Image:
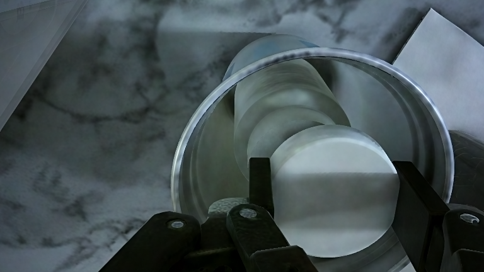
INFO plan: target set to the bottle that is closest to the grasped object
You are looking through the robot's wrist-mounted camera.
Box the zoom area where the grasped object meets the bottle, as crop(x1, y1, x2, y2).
crop(200, 22, 450, 272)
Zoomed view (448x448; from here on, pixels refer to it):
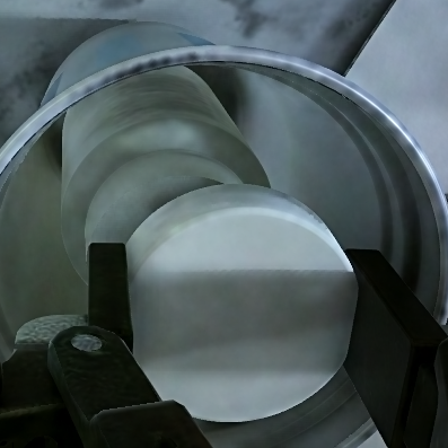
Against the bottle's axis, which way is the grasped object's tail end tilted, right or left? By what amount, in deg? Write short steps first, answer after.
Leading end at x=227, y=290
10 mm back along its center line: x=236, y=314
If it were straight, that would be at x=236, y=314
The difference has a component of 0.1 px left
At about 5.24 px/mm, that's 0.1 / 5.24 = 0.0 mm
Its tail end leans asin(0.0 / 10) = 0° that way
So: 0°
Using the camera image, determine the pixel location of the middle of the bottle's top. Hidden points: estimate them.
x=178, y=262
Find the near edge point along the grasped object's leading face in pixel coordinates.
x=194, y=188
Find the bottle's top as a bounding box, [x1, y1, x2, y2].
[85, 175, 272, 343]
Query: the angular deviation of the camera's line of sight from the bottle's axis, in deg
27
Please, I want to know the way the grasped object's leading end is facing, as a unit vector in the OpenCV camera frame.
[0.00, -0.37, 0.93]
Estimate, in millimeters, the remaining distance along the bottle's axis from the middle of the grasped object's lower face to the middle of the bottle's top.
13.1 mm
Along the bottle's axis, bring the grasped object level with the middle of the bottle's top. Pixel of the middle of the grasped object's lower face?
x=216, y=262
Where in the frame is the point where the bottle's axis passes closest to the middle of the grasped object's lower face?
x=187, y=291
